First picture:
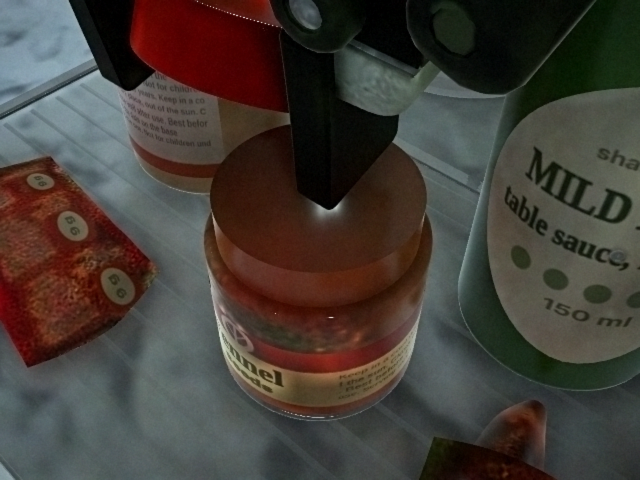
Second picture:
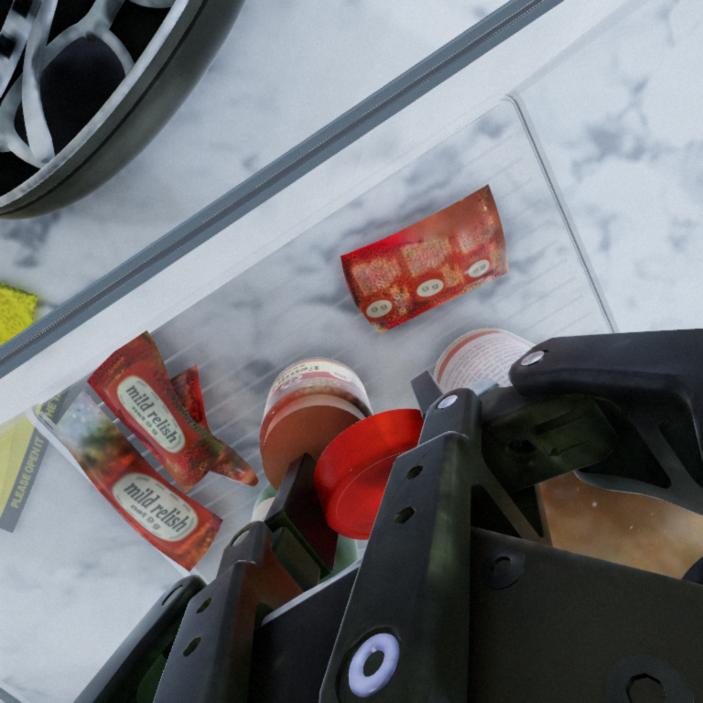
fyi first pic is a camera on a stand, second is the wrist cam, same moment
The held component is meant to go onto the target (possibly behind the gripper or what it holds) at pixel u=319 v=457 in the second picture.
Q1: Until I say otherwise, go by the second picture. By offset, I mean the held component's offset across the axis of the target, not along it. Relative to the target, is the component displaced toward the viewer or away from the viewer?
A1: Toward the viewer
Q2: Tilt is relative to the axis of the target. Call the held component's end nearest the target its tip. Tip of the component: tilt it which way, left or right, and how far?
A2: 9° to the right
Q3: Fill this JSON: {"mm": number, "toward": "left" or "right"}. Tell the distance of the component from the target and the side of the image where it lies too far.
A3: {"mm": 20.3, "toward": "right"}
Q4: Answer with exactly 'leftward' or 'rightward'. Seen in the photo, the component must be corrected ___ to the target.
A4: leftward
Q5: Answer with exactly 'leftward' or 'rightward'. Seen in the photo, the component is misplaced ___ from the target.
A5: rightward
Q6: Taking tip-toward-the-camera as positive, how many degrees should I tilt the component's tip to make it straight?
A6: -21 degrees
